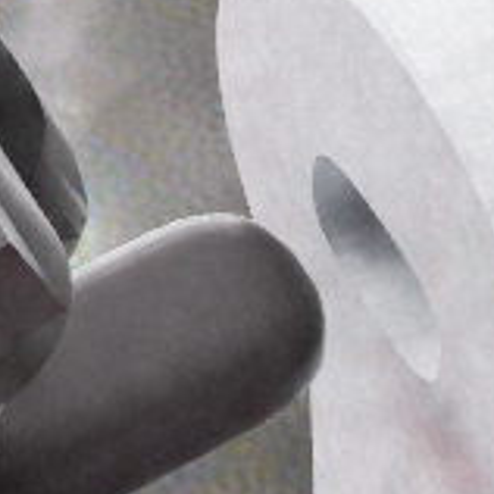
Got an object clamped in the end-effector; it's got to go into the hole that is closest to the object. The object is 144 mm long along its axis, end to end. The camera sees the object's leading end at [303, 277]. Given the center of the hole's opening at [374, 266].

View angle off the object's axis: 75.2°
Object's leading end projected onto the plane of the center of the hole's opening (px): [358, 252]
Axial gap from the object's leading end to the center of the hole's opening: 5.4 mm

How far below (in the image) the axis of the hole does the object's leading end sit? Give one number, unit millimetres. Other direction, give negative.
-1.7

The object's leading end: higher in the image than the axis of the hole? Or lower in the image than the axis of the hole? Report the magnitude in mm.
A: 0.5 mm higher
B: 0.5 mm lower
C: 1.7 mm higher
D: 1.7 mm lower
C
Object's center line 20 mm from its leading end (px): [94, 385]

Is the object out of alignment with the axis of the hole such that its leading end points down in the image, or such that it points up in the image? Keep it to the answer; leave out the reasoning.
Up

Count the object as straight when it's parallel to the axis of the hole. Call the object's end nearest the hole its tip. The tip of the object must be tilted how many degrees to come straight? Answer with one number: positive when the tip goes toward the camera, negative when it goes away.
-2.1°

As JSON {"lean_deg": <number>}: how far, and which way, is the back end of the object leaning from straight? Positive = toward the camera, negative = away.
{"lean_deg": -2.1}
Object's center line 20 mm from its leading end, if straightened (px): [90, 372]
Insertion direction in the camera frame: [0.85, -0.38, 0.37]
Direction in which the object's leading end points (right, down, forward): [0.83, -0.44, 0.34]

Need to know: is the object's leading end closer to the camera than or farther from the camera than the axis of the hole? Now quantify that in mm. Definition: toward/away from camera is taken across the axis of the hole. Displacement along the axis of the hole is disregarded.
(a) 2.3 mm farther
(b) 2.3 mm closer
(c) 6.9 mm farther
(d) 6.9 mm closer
a

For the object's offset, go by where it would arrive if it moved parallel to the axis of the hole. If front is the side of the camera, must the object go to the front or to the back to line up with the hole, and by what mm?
To the front, 2.3 mm.
